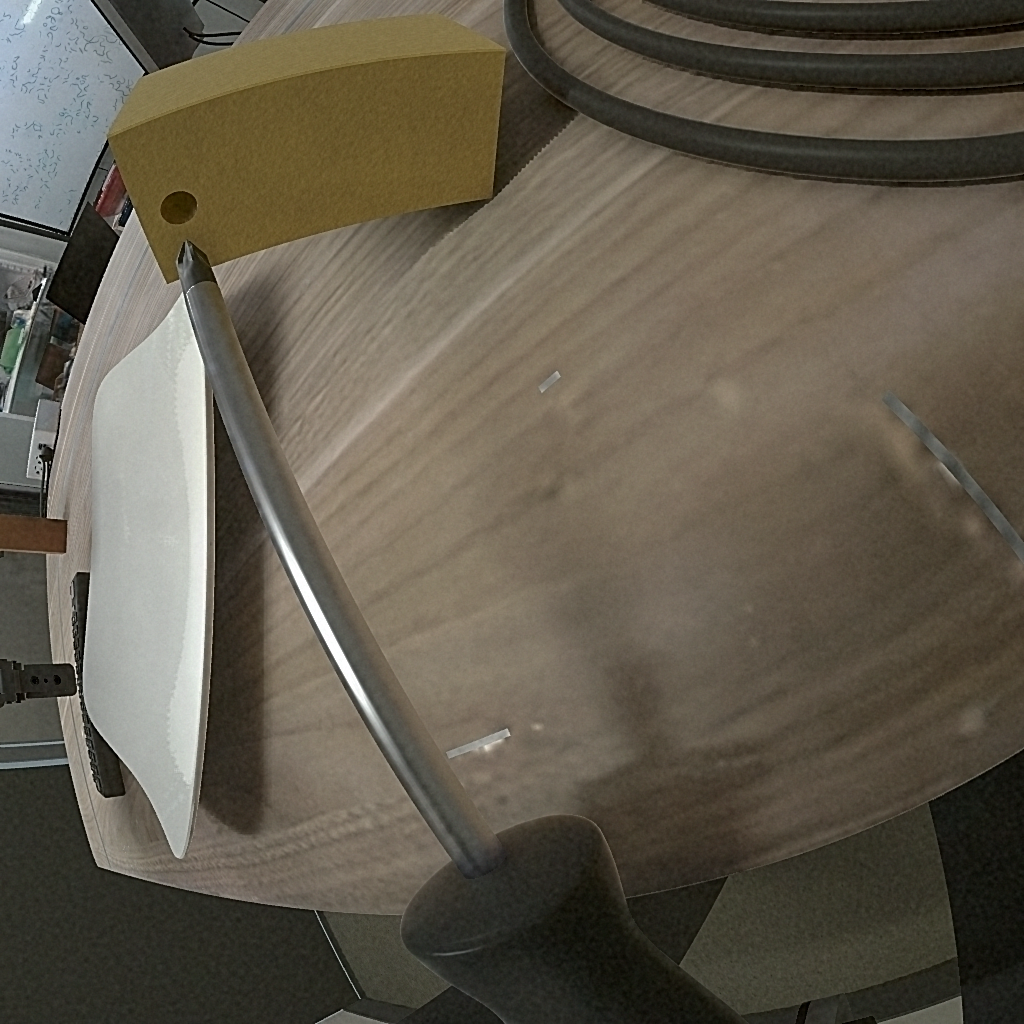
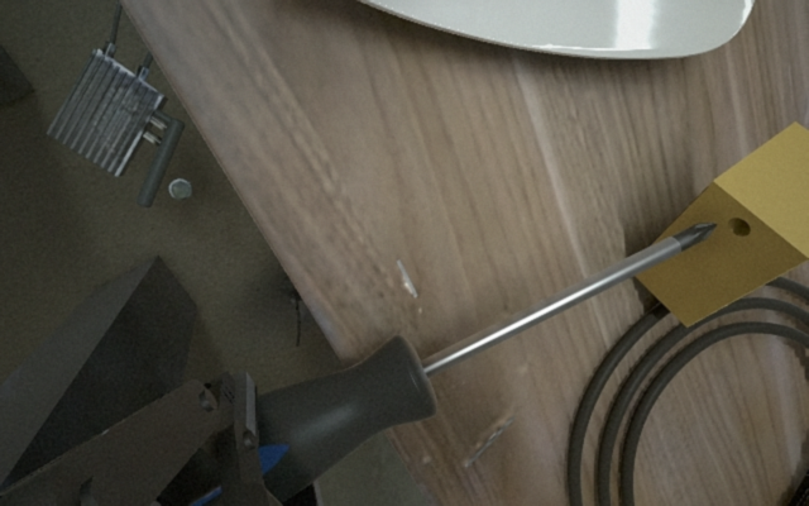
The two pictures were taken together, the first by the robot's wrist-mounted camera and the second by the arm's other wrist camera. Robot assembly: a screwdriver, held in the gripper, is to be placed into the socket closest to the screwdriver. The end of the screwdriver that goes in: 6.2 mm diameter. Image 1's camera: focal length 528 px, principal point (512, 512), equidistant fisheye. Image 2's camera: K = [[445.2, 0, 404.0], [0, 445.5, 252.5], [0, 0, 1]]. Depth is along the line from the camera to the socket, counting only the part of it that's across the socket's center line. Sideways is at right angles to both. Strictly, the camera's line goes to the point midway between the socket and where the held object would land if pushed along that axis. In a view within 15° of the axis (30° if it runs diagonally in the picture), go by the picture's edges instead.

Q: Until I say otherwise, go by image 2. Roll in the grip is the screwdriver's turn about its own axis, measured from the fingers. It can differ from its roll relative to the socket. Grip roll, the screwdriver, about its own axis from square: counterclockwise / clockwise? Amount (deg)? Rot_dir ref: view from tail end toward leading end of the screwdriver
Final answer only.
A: 19 deg clockwise
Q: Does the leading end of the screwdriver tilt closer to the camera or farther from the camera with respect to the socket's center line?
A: Closer
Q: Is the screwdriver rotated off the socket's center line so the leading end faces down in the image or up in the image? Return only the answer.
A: Down
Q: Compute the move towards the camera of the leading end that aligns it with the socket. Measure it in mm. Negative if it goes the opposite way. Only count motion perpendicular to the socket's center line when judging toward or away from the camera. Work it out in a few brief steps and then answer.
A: Image 2: leading end at (715, 224), socket at (738, 227)
Image 1: leading end at (186, 242), socket at (178, 208)
Let g be the gap along the axis, d the offset away from image 2's camera, and s the offset downward in image 2
s ≈ -4.9 mm
In image 2 it looks 3.8 mm out along the axis: 0.73 g + 0.69 d + 0.01 s = 3.8
In image 1 it looks 2.1 mm across the axis (right is positive): 0.93 d - 0.36 s = 2.1
Solving: g = 4.9 mm, d = 0.4 mm
So: +0.4
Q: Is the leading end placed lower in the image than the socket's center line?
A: No
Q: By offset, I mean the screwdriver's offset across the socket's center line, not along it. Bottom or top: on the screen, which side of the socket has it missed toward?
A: top
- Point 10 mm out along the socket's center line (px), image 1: (176, 234)
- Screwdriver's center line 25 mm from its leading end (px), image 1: (216, 336)
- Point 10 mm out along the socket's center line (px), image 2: (718, 242)
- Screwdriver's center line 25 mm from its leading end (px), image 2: (647, 258)
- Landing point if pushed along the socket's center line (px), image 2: (725, 216)
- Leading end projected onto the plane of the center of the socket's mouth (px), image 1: (187, 228)
